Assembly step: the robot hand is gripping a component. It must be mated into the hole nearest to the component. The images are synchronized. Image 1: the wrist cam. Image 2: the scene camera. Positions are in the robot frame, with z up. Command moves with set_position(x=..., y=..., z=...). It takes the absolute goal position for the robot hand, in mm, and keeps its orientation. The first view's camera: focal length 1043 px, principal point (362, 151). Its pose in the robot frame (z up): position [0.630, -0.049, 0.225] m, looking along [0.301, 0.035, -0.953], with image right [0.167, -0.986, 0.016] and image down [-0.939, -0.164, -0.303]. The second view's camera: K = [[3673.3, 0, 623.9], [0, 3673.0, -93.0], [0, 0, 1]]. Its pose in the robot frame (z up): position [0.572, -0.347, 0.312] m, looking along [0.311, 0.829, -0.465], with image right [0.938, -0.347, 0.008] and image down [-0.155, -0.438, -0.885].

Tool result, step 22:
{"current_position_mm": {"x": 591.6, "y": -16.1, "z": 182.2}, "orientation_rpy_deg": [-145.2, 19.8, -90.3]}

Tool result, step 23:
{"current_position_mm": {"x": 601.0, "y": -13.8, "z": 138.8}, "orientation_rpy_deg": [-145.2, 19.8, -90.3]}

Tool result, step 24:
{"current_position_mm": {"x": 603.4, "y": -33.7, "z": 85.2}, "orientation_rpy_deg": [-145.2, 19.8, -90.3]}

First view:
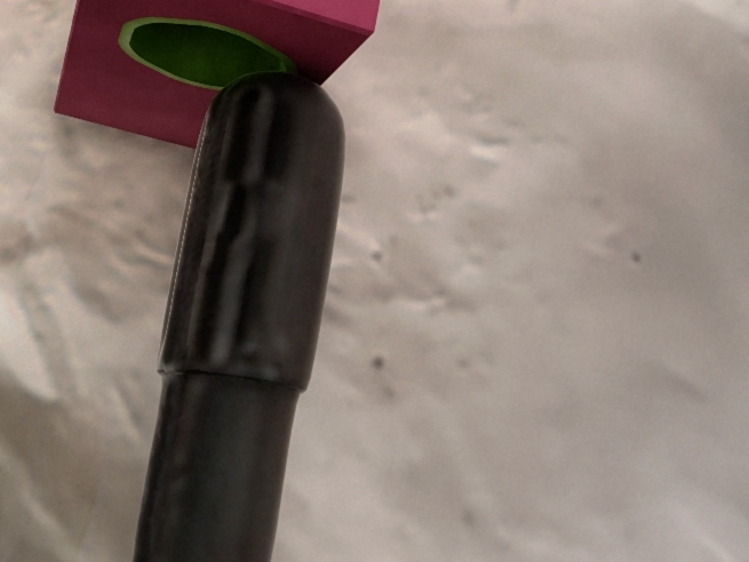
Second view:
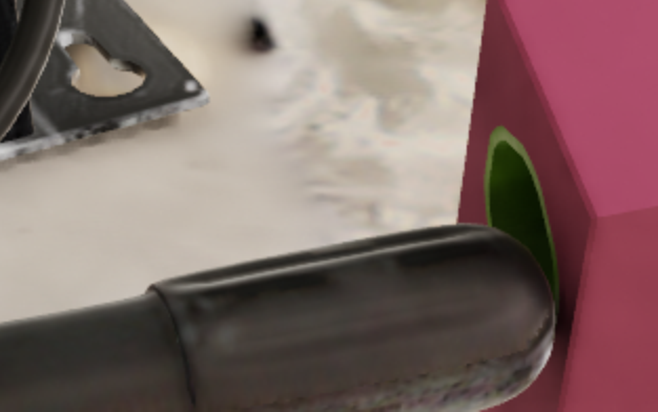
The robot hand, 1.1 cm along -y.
set_position(x=603.4, y=-44.7, z=85.2)
